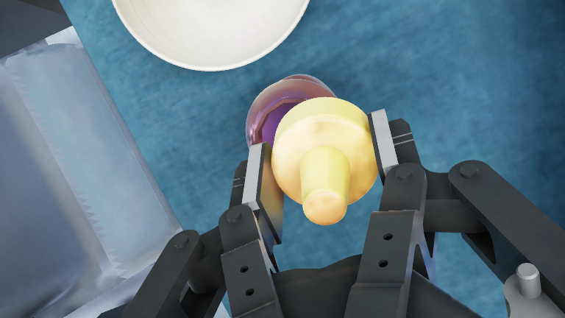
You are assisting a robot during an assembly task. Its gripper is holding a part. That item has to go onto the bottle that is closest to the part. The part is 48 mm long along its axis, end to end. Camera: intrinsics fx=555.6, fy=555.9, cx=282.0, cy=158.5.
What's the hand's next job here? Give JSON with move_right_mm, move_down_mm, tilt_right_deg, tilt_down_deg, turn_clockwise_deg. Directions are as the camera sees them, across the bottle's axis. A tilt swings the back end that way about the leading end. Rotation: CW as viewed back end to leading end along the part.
{"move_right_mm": -12.8, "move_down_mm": -0.2, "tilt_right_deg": 0, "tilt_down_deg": -23, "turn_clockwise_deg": 0}
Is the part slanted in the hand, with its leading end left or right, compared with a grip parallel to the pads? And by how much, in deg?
0 degrees
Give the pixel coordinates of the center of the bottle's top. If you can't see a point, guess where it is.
(295, 139)
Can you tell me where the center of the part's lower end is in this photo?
(325, 142)
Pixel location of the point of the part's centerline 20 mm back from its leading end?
(325, 167)
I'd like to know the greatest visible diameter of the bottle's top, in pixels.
82
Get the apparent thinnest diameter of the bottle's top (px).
81
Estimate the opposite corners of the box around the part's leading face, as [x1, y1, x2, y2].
[275, 96, 375, 184]
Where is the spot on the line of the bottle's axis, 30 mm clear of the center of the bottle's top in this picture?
(290, 146)
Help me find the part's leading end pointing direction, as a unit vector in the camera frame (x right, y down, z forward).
[0.07, -0.49, 0.87]
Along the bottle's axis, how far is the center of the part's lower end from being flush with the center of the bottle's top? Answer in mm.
Unclear from nearly end-on: roughly 5 to 30 mm. A side view would help.
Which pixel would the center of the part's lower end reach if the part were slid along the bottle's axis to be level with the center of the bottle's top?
(325, 140)
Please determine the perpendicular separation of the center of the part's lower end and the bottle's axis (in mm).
13
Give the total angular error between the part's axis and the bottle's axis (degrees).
23
